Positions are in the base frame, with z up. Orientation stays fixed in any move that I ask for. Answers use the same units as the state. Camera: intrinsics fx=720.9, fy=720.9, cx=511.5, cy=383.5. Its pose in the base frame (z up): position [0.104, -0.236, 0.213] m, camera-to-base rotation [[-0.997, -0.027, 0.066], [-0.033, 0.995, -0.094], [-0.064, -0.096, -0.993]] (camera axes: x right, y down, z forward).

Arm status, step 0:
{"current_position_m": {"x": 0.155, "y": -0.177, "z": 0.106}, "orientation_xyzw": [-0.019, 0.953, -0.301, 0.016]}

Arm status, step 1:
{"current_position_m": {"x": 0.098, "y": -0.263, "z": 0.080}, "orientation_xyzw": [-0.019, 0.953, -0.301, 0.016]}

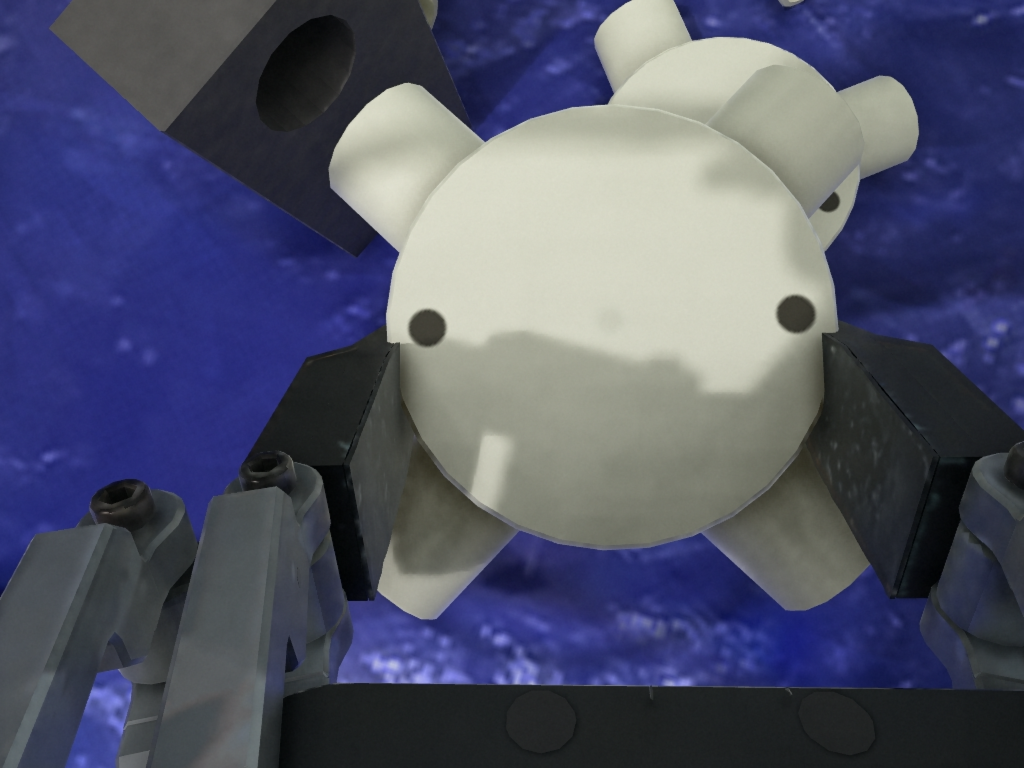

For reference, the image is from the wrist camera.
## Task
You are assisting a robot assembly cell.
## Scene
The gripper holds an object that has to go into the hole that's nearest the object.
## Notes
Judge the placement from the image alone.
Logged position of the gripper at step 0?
{"x": 0.155, "y": -0.177, "z": 0.106}
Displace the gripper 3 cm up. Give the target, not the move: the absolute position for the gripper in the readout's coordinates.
{"x": 0.098, "y": -0.263, "z": 0.110}
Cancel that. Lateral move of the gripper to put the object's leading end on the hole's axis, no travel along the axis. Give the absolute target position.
{"x": 0.097, "y": -0.264, "z": 0.073}
